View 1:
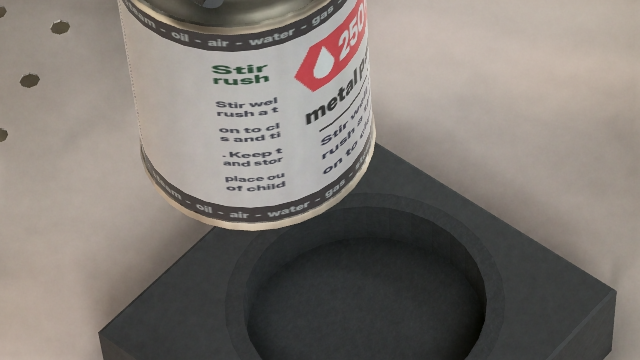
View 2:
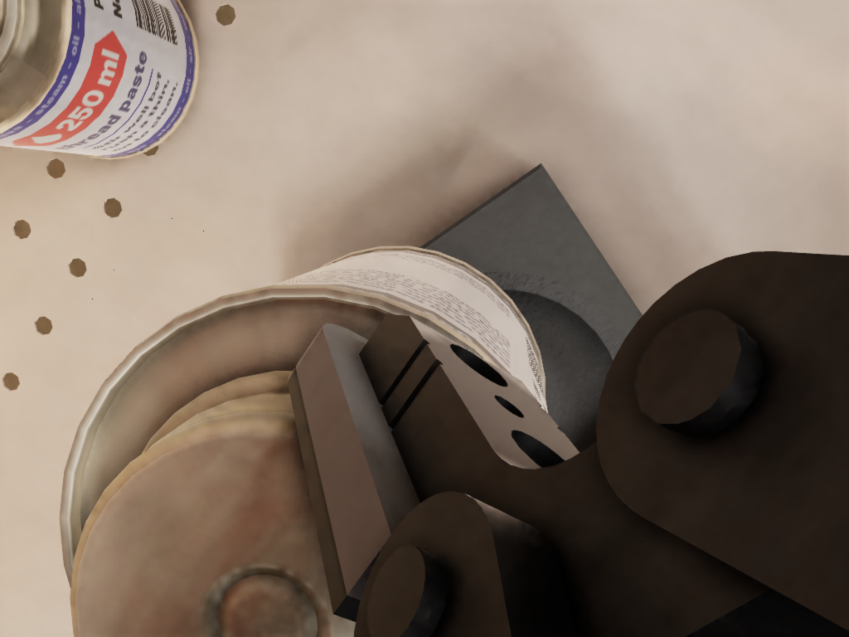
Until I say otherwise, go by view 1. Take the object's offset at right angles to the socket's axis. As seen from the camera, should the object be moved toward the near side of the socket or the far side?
near
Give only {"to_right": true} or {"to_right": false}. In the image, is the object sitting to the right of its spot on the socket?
{"to_right": false}
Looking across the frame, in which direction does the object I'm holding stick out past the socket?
To the left.
